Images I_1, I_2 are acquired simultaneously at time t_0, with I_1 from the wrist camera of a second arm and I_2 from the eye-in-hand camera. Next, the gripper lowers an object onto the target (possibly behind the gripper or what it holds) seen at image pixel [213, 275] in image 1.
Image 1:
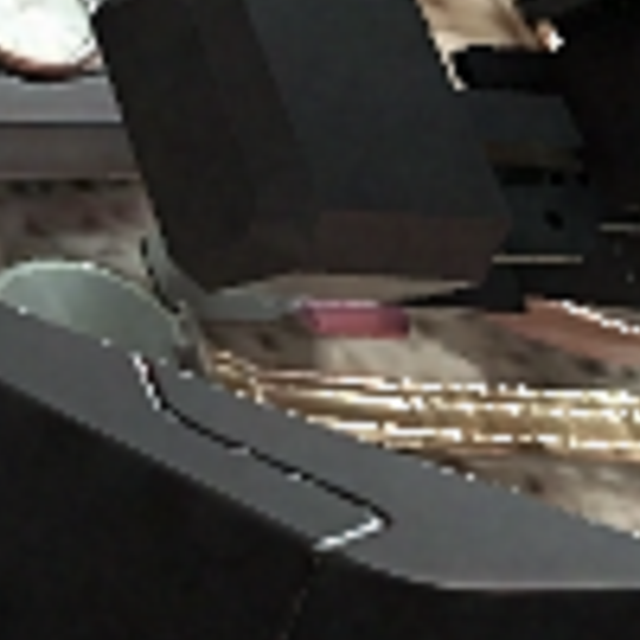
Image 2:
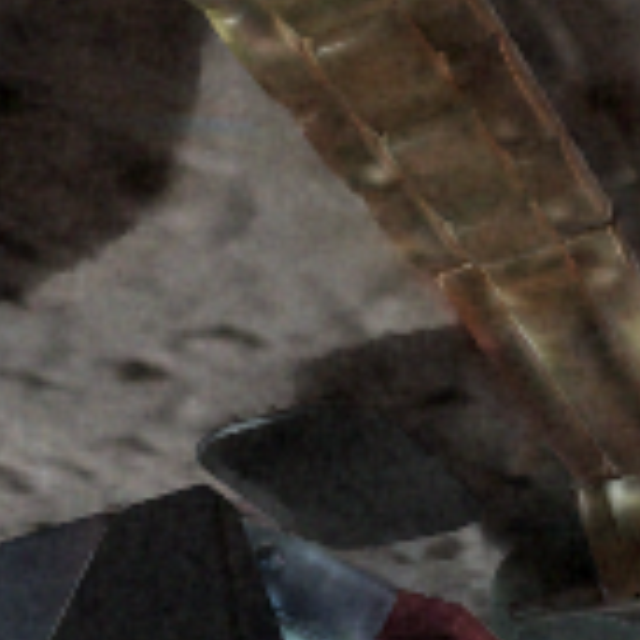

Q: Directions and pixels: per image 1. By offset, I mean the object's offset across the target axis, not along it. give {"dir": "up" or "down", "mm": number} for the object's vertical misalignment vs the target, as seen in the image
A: {"dir": "down", "mm": 6.4}
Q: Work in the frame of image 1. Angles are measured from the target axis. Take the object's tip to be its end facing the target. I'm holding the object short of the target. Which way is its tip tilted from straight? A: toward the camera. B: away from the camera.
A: A
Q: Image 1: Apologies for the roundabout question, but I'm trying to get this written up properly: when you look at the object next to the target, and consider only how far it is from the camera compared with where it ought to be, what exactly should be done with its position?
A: Move it closer to the camera
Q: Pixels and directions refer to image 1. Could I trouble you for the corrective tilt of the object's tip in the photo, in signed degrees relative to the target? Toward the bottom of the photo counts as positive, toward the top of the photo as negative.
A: -23°
